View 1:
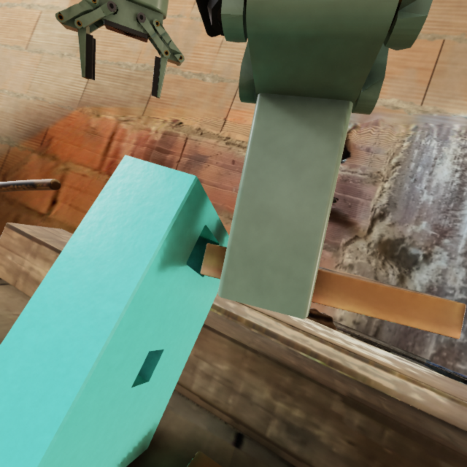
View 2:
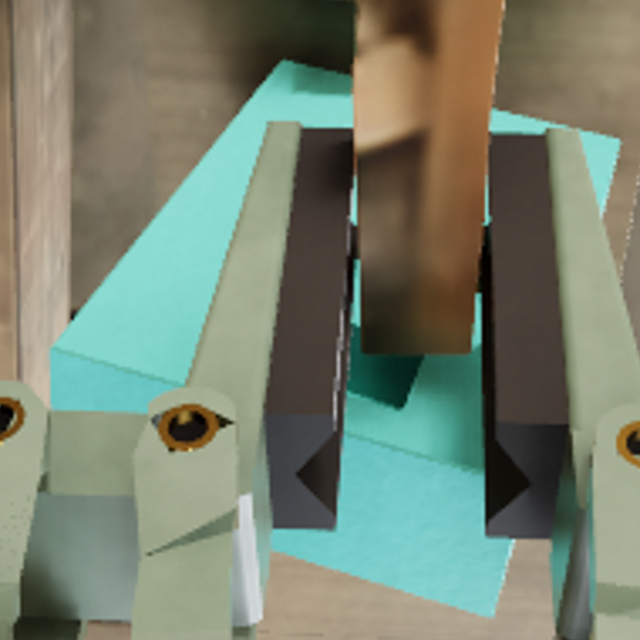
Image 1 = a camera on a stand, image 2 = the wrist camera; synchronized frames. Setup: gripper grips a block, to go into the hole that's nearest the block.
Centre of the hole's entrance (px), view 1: [204, 253]
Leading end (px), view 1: [207, 258]
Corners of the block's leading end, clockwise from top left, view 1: [204, 242], [216, 244], [210, 271], [196, 274]
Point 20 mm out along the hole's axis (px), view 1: [251, 271]
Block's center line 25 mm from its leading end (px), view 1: [279, 275]
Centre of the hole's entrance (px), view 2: [345, 356]
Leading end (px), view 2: [415, 332]
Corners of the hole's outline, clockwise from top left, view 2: [293, 307], [430, 344], [402, 411], [257, 370]
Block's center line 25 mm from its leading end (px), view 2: [420, 204]
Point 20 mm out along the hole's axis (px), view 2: [359, 248]
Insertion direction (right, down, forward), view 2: [-0.10, 0.82, 0.56]
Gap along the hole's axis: 5.8 mm
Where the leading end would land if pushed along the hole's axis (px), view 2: [410, 362]
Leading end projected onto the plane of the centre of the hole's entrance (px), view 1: [193, 252]
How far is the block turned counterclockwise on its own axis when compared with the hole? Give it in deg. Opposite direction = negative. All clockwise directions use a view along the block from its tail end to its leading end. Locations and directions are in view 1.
+15.1
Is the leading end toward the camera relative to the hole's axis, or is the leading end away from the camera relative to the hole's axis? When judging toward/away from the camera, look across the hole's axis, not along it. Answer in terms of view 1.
Toward
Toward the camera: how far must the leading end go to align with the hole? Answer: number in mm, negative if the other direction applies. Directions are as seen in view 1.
-9.7
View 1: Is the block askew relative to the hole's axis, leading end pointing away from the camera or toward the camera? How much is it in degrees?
4.8° toward
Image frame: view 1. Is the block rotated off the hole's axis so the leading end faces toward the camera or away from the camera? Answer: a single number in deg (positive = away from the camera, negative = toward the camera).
-4.8
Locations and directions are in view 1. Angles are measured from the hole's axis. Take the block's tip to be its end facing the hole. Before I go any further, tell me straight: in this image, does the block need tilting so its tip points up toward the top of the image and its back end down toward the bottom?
Yes
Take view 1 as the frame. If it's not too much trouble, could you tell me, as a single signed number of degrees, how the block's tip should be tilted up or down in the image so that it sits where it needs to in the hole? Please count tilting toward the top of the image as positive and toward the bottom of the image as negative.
+8.0°
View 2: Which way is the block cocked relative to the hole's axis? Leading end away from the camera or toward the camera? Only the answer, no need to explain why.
Away
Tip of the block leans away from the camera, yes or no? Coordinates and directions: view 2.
Yes
